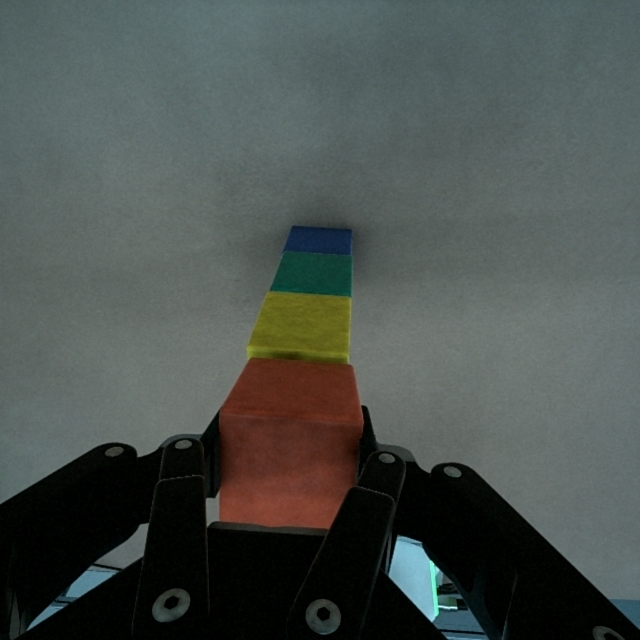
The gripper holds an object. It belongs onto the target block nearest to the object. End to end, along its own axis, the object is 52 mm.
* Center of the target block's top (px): [297, 386]
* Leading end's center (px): [298, 407]
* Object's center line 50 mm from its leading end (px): [288, 474]
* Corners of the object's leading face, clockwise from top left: [249, 355], [353, 363], [344, 455], [247, 448]
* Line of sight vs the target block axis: 49°
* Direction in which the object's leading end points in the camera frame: [0.02, -0.25, 0.97]
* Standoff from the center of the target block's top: 13.3 mm
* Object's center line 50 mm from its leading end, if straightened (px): [280, 511]
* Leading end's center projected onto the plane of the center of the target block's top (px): [302, 387]

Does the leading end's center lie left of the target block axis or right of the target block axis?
Right

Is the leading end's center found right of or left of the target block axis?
Right

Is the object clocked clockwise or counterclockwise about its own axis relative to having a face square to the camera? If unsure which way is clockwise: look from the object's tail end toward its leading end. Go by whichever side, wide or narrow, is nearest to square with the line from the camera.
Counterclockwise

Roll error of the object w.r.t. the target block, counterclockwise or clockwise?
Clockwise

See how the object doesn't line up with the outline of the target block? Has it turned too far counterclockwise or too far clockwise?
clockwise

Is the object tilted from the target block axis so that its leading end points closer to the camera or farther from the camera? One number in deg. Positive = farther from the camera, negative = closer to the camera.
24

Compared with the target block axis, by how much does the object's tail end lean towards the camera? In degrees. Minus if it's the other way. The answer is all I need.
24
